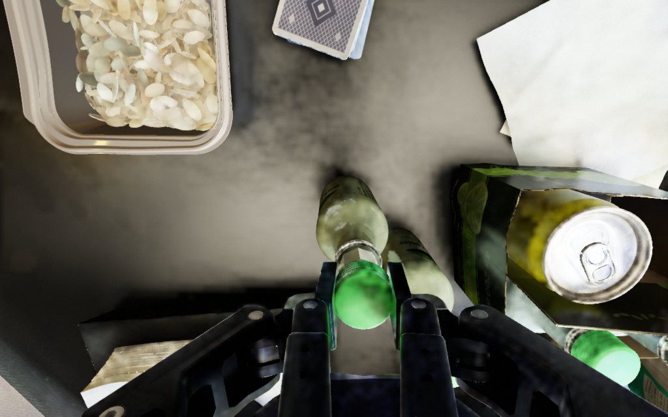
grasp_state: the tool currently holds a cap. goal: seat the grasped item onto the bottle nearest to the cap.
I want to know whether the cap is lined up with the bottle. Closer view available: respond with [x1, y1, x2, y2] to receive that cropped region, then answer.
[310, 240, 410, 340]
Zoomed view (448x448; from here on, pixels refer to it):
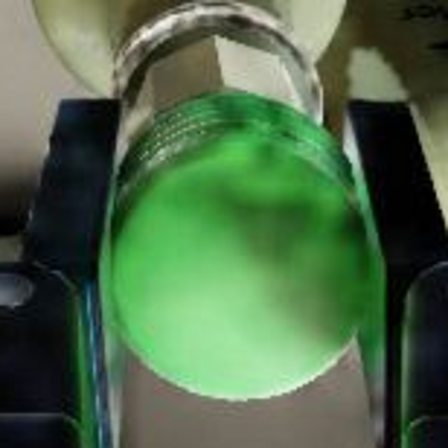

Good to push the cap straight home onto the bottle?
No. Swing the cap's back end 3° right and 8° to the far side, pivoting on its leading end. Then push it straight on.
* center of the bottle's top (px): [227, 173]
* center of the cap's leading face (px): [235, 210]
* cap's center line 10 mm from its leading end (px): [236, 247]
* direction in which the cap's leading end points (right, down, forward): [0.07, -0.14, 0.99]

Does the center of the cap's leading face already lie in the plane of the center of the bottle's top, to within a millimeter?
no
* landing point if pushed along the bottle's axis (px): [229, 178]
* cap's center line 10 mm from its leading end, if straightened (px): [244, 259]
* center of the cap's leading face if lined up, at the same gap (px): [233, 205]
